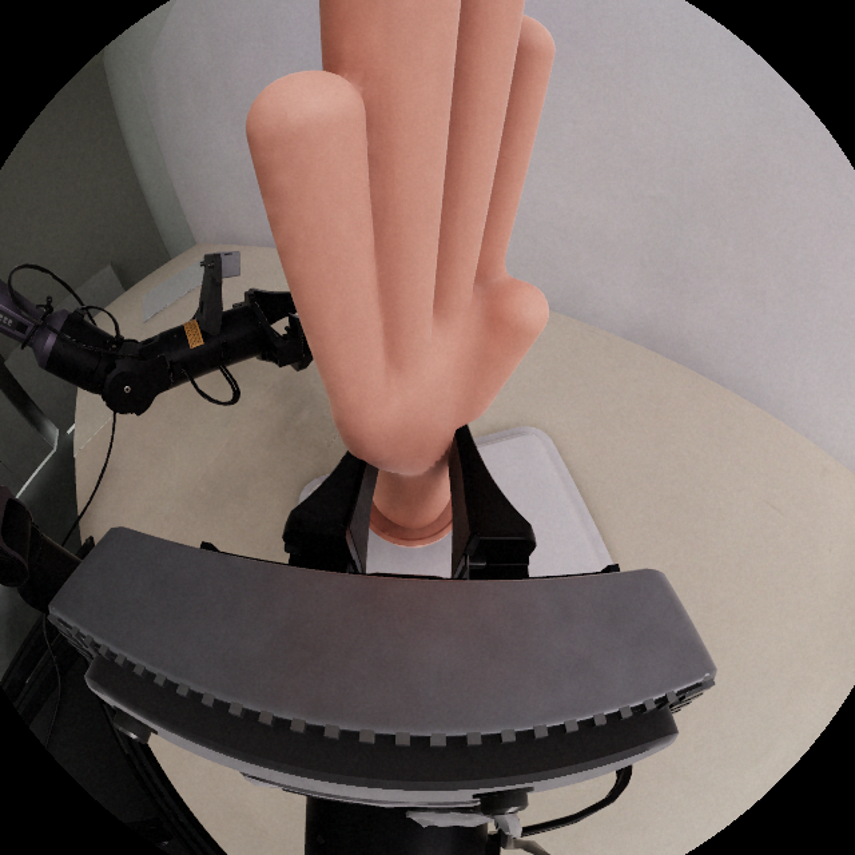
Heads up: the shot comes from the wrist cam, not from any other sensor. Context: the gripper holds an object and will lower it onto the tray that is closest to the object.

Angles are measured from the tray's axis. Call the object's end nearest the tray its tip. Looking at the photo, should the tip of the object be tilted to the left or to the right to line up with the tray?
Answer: To the right.
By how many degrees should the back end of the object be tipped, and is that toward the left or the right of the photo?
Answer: 4°, toward the left.
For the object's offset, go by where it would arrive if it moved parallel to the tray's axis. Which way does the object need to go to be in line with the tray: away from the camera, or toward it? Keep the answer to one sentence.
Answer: It needs to go toward the camera.
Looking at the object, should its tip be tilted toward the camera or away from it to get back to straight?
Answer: toward
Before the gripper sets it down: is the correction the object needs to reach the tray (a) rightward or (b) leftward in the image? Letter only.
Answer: a
